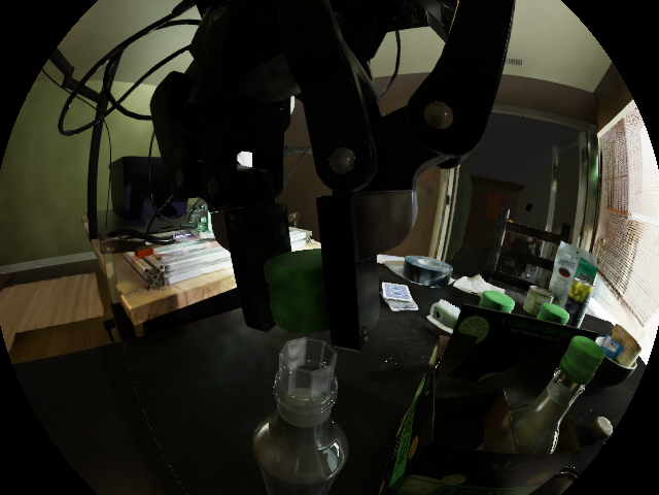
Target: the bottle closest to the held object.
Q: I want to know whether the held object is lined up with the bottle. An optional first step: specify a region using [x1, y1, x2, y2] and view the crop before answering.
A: [200, 200, 400, 400]
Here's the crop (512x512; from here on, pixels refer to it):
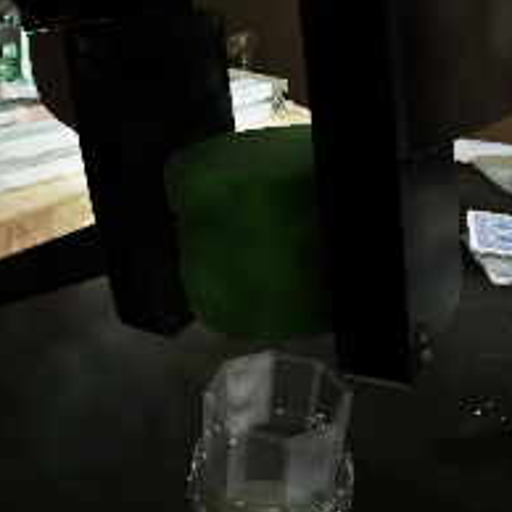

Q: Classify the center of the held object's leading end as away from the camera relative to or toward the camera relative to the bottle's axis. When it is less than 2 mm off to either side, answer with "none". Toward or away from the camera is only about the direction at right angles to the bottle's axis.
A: none

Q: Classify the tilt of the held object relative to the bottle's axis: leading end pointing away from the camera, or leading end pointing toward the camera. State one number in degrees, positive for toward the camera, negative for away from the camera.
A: +2

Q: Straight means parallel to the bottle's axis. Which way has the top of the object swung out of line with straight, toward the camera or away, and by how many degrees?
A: Away from the camera, 2°

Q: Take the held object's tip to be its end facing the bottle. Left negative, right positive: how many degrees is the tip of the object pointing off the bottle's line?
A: 11°

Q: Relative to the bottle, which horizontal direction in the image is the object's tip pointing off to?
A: Right
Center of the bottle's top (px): [279, 394]
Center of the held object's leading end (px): [291, 286]
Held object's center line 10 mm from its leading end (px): [282, 209]
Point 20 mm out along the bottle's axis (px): [292, 266]
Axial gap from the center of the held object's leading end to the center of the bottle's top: 17.4 mm
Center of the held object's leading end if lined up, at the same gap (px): [290, 285]
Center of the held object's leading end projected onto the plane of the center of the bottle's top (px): [280, 395]
